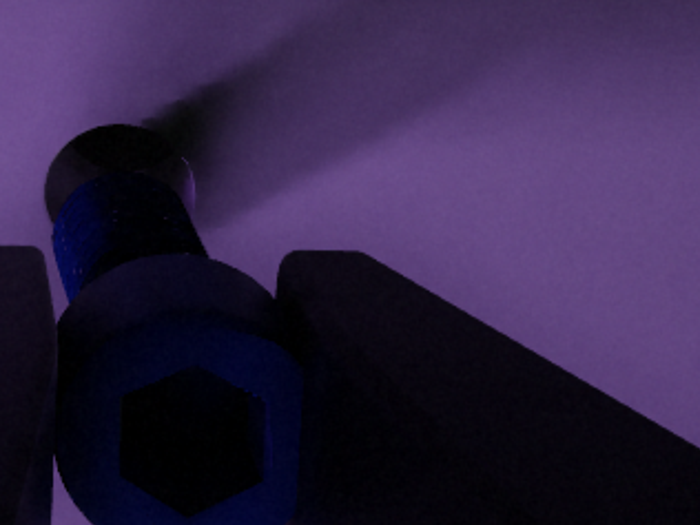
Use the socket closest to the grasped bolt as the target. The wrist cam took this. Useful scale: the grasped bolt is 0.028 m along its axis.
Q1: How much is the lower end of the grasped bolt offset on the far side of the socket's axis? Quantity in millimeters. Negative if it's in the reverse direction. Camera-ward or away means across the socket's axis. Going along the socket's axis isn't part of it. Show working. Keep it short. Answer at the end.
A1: Leading end at [121, 234], socket at [119, 194]
Gap along the axis ≈ 4.0 mm
Pushed straight in, it lands at [122, 206]
Its miss has a component of 11.0 px farther from the camera
Scale that way ≈ 14.98 px/mm
Offset = 11.0 / 14.98 = 0.7 mm
Final answer: 0.7
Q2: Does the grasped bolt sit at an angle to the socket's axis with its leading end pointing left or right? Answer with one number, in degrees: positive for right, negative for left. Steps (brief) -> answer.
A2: Leading end at [121, 234]
20 mm back along its center line: [151, 369]
If it were straight, that would be at [112, 402]
The difference has a component of 37.1 px right
At about 19.92 px/mm, that's 37.1 / 19.92 = 1.9 mm
Its rear end leans asin(1.9 / 20) = 5° that way, so its leading end points left
Final answer: -5
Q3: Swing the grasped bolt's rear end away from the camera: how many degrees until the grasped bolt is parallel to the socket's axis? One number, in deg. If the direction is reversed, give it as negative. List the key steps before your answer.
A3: If it were straight, the grasped bolt would be seen about 25° from end-on
It's seen about 20° from end-on
Its rear end leans 25 - 20 = 5° closer to the camera, so its leading end points farther from the camera
Final answer: 5
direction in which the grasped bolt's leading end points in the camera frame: [-0.01, -0.21, 0.98]
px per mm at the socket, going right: 16.4
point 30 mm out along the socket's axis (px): [105, 450]
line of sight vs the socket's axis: 24°
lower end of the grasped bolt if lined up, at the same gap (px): [118, 222]
